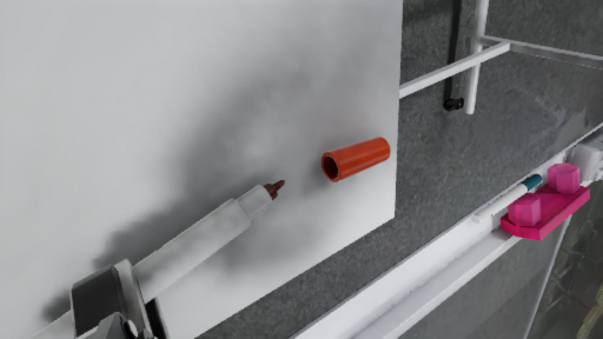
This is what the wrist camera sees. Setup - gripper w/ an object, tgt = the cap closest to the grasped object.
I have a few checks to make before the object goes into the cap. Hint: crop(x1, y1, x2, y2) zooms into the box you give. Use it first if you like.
crop(240, 100, 380, 240)
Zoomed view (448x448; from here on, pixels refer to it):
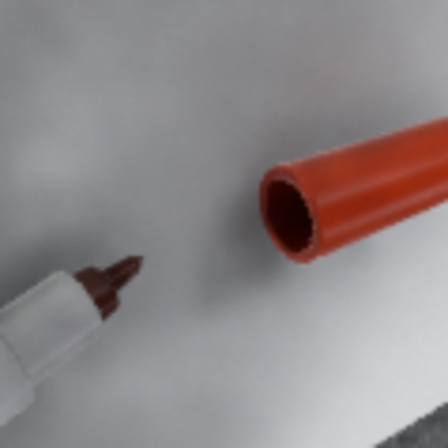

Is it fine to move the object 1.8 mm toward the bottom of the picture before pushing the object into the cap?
Not yet. Tilt the object's tail end 14.7° toward the top of the picture and 4.6° toward the viewer, pivoting on its leading end. Then make that move, and guide it straight in.

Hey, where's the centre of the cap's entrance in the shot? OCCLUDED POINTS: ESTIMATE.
(287, 216)

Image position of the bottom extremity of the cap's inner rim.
(300, 251)

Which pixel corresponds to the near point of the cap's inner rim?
(307, 209)

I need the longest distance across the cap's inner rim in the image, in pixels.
75 px

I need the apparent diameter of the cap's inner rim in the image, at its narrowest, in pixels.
40 px

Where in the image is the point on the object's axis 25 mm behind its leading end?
(9, 353)

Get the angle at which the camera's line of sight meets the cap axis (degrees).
57.3°

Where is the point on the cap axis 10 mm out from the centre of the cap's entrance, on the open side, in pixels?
(236, 234)

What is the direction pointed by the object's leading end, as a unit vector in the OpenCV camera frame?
[0.74, -0.54, 0.40]

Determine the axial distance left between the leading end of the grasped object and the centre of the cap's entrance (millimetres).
26.6 mm

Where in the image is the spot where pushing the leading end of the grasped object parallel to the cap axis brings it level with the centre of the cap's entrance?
(285, 205)

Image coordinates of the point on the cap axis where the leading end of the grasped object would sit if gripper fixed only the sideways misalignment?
(146, 268)
